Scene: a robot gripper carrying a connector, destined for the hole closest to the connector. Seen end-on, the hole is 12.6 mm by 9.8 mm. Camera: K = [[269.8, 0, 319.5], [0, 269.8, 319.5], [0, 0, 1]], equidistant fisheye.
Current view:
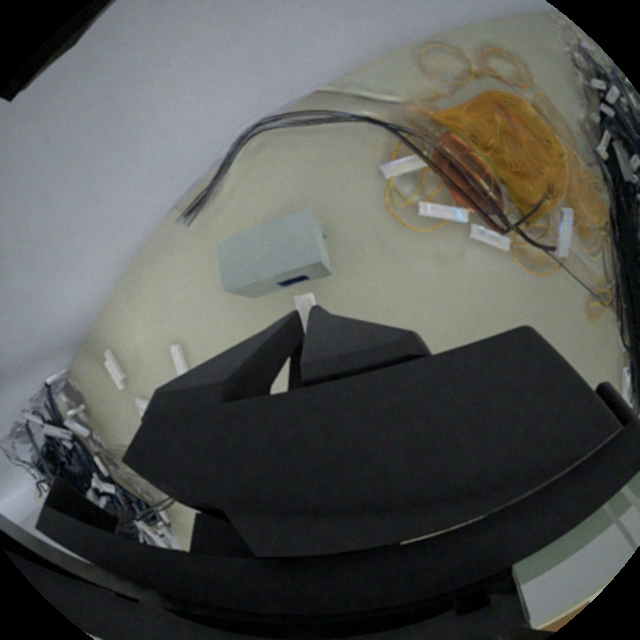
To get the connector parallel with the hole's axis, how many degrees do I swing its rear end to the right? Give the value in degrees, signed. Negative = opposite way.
0

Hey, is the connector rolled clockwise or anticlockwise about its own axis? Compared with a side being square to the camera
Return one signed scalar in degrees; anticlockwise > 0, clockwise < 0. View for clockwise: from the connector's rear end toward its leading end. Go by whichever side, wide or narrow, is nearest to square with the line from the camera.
+23

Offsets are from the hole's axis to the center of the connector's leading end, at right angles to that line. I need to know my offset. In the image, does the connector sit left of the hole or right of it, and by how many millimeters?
Right of it, 3 mm

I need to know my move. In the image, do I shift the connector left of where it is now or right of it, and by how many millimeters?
Left of it, 3 mm

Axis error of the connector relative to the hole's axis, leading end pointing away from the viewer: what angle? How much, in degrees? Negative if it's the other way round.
0

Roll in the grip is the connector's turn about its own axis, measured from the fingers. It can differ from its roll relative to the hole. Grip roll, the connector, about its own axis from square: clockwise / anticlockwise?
Anticlockwise
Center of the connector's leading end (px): (303, 293)
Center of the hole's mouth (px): (293, 281)
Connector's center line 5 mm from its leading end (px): (305, 304)
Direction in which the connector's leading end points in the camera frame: [-0.24, -0.97, 0.07]
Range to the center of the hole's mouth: 12.2 cm
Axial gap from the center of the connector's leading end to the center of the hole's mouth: 7 mm
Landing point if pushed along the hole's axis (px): (299, 278)
